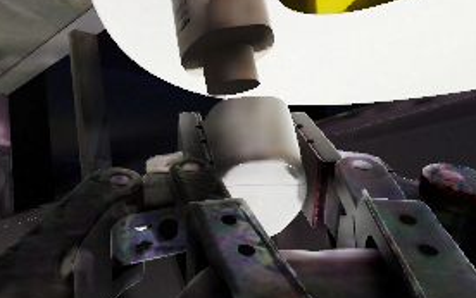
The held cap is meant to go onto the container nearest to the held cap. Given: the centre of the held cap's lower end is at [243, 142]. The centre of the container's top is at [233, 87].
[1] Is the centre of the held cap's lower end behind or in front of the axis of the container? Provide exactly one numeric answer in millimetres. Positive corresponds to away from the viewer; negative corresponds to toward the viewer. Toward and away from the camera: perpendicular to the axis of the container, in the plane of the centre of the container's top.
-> 2
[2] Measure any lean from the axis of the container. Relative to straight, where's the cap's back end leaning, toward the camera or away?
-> It's leaning toward the camera.
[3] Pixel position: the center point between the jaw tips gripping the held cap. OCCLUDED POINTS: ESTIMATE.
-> [238, 140]
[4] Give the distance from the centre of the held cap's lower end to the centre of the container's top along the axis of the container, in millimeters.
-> 19
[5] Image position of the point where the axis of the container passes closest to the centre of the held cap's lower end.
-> [244, 141]
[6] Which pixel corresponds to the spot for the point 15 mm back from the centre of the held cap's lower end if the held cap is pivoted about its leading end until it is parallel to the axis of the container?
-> [252, 188]
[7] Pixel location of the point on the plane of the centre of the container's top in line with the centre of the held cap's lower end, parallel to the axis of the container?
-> [233, 89]
